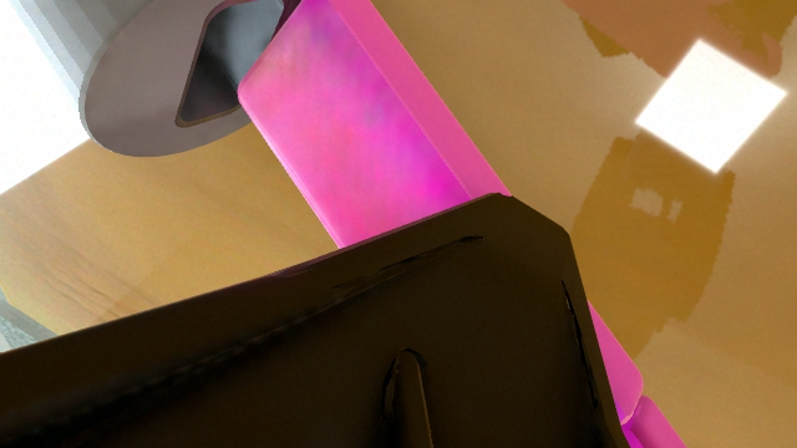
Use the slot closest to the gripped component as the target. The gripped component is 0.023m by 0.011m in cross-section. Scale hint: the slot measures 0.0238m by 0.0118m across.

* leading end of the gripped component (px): (290, 36)

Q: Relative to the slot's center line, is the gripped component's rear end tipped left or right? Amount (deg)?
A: 1 degree left

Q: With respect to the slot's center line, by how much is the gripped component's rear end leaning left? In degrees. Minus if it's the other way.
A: 1
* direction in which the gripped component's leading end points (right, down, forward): [-0.57, -0.81, 0.11]

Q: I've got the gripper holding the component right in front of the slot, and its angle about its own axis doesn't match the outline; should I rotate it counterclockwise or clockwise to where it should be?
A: Rotate it 15° counterclockwise.

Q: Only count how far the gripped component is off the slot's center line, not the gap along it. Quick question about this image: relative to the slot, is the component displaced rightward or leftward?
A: It's displaced rightward.

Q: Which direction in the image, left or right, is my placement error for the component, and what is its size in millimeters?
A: Right, 9.2 mm

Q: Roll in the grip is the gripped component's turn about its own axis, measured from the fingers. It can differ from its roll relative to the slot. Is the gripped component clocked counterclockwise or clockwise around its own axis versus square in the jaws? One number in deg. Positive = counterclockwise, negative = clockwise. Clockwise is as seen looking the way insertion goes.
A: -7
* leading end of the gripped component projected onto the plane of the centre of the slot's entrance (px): (282, 26)
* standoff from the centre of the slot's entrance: 1.9 mm

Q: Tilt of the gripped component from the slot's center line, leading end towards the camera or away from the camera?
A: towards

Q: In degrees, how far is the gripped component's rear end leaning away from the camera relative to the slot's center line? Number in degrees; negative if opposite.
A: 2

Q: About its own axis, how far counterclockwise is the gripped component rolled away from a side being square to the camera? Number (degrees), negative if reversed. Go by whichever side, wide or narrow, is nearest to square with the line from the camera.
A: 33
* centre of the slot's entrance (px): (229, 64)
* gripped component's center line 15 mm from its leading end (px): (350, 121)
